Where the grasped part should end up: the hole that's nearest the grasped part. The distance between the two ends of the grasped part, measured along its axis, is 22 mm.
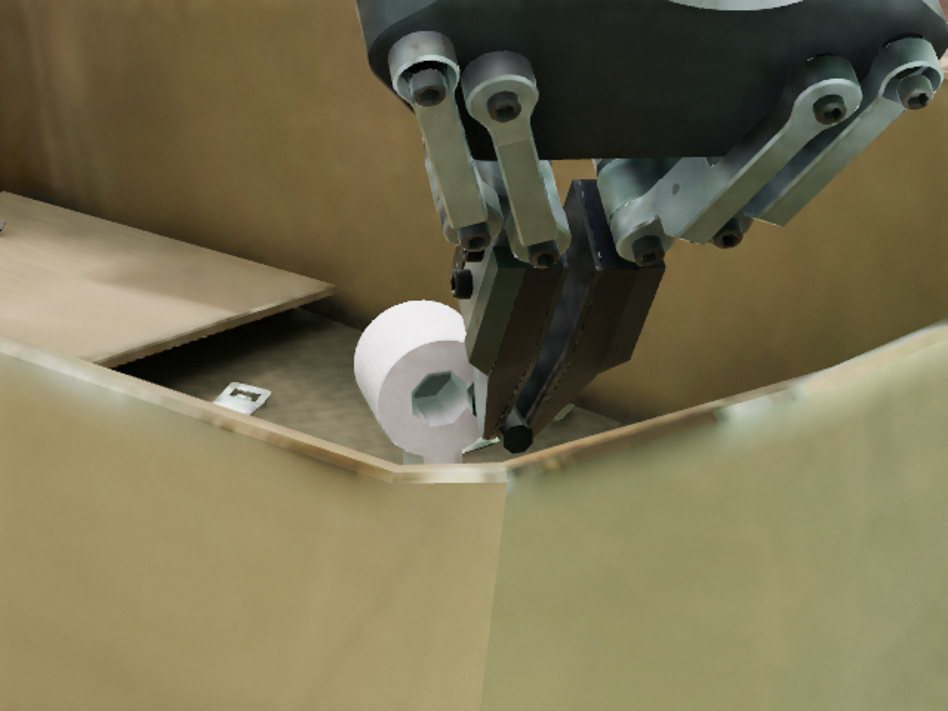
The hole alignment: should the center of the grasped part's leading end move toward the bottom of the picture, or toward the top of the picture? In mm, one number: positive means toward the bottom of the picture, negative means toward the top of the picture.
+1.7
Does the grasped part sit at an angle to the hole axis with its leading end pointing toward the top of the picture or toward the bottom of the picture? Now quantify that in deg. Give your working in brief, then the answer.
Leading end at (489, 394)
20 mm back along its center line: (516, 436)
If it were straight, that would be at (518, 439)
The difference has a component of 3.4 px toward the top of the picture
At about 4.89 px/mm, that's 3.4 / 4.89 = 0.7 mm
Its rear end leans asin(0.7 / 20) = 2° that way, so its leading end points toward the bottom of the picture
So: 2° down
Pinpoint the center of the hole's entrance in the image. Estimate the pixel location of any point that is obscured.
(440, 398)
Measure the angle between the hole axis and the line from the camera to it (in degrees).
29
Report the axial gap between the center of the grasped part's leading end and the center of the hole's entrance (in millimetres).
4.2
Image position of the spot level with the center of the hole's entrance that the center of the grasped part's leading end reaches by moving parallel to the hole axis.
(483, 385)
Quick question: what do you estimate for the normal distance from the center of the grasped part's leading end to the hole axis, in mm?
8.7
